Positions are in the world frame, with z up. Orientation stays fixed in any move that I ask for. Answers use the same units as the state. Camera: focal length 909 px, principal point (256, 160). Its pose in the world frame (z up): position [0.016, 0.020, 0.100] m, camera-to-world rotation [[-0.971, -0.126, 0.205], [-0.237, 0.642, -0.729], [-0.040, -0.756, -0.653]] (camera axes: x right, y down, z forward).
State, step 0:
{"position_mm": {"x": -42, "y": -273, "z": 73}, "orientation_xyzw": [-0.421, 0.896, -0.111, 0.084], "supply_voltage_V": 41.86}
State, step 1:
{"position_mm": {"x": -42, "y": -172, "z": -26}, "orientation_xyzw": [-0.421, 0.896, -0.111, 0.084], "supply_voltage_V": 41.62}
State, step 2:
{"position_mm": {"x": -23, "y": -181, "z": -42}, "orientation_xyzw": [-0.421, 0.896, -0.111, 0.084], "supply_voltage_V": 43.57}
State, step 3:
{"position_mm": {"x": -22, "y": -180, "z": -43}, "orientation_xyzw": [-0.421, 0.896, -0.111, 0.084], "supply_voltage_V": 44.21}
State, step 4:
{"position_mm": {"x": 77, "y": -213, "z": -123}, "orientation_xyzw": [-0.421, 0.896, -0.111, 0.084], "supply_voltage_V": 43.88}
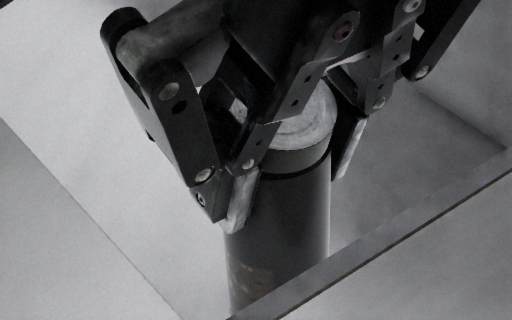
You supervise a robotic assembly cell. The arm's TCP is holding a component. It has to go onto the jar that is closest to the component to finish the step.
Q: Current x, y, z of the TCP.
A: {"x": 77, "y": -213, "z": -123}

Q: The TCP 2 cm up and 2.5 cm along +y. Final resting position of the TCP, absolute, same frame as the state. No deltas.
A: {"x": 77, "y": -188, "z": -103}

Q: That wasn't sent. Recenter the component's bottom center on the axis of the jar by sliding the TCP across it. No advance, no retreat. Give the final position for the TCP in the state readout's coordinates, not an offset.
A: {"x": 77, "y": -213, "z": -123}

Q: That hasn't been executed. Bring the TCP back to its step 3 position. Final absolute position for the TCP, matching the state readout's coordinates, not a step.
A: {"x": -22, "y": -180, "z": -43}

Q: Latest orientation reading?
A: [-0.421, 0.896, -0.111, 0.084]
